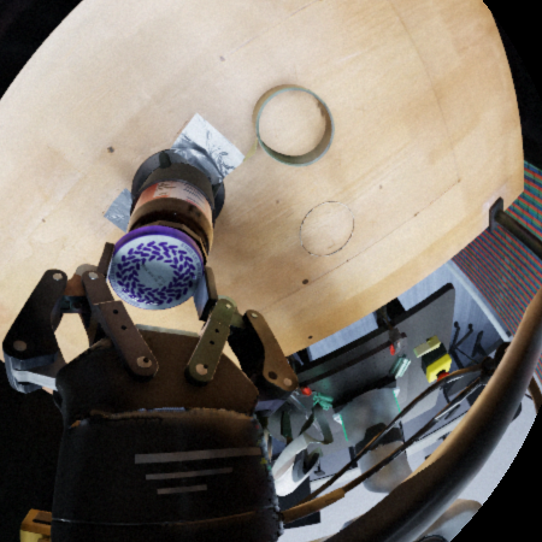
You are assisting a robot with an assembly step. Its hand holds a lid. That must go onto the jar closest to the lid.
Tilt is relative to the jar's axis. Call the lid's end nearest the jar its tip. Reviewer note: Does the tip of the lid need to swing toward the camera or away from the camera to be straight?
The tip needs to swing 2° toward the camera.
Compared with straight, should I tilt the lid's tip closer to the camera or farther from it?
Closer to the camera.
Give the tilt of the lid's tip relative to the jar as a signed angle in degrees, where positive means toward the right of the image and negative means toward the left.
-8°
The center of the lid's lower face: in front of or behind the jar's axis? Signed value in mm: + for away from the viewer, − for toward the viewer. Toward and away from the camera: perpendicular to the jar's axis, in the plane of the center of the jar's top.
+1.0
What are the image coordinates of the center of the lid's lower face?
(155, 268)
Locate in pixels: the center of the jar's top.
(164, 261)
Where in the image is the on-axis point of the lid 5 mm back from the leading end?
(155, 272)
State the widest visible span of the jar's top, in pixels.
82
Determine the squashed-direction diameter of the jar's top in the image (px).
67
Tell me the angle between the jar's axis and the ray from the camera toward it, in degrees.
36
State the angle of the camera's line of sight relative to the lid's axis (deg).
36
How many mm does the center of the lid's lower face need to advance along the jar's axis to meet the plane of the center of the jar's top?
8.0 mm
